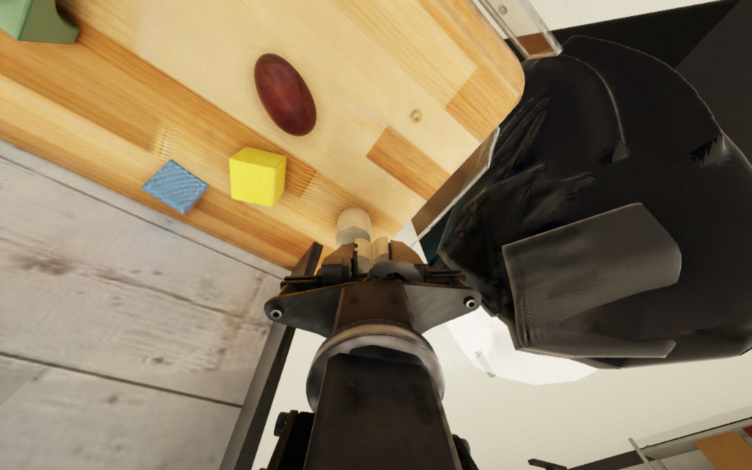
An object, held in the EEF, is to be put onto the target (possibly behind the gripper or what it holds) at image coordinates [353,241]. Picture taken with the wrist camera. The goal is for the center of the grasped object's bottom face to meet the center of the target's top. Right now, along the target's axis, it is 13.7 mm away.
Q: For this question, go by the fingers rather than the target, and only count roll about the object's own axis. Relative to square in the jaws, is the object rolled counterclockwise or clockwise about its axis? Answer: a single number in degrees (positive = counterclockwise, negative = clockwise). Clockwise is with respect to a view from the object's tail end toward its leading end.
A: 2
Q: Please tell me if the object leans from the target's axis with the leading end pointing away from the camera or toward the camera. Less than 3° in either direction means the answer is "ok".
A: Away
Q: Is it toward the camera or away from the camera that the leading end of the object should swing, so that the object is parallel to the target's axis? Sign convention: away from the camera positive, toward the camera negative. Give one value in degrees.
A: -9
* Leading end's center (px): [372, 251]
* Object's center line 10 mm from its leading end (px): [372, 258]
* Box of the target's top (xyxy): [335, 226, 371, 255]
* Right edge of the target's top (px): [371, 241]
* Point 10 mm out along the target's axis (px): [352, 249]
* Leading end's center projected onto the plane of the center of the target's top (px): [371, 241]
